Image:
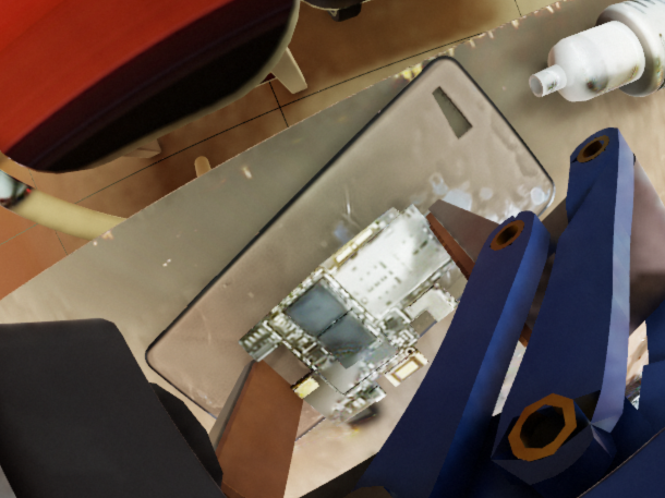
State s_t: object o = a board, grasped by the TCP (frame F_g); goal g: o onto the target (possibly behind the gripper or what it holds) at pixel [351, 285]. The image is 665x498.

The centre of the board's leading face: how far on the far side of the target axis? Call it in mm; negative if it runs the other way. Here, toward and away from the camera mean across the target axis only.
3.8

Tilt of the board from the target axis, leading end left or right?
Right

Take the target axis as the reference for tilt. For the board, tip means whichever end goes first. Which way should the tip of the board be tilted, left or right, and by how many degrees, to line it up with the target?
Left, 6 degrees

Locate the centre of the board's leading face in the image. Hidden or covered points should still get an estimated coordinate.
[366, 325]

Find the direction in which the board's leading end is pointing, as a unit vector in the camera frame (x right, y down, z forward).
[0.01, -0.22, 0.98]

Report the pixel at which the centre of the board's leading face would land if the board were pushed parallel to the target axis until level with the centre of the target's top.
[354, 294]
